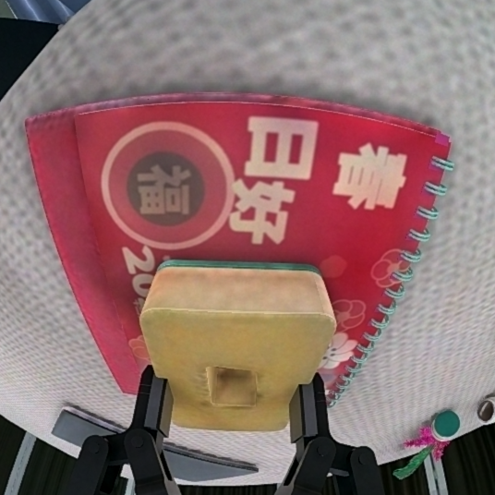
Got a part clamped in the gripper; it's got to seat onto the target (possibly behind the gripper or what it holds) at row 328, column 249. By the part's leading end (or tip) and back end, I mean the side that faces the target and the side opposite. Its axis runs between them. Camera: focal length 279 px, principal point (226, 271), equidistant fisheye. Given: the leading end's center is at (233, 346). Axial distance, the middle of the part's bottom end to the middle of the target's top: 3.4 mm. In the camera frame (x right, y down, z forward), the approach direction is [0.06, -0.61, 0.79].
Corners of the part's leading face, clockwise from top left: (151, 257), (325, 264), (281, 394), (179, 390)
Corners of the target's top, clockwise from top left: (65, 113), (453, 138), (325, 411), (151, 402)
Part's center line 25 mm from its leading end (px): (232, 387)
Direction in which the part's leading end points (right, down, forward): [0.04, -0.62, 0.78]
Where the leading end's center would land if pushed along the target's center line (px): (233, 341)
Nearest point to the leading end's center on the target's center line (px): (249, 333)

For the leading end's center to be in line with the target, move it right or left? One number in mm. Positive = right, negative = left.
8

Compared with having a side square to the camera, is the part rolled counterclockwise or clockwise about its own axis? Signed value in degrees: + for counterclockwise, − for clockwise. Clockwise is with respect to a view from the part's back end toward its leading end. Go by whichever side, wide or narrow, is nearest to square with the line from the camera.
-1

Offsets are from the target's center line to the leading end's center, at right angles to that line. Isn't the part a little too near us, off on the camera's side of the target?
No

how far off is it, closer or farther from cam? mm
farther, 11 mm

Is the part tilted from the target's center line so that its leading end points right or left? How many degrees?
Left, 1°

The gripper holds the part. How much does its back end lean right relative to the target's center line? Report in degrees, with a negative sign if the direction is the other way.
1

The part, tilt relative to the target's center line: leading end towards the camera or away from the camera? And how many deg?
0°
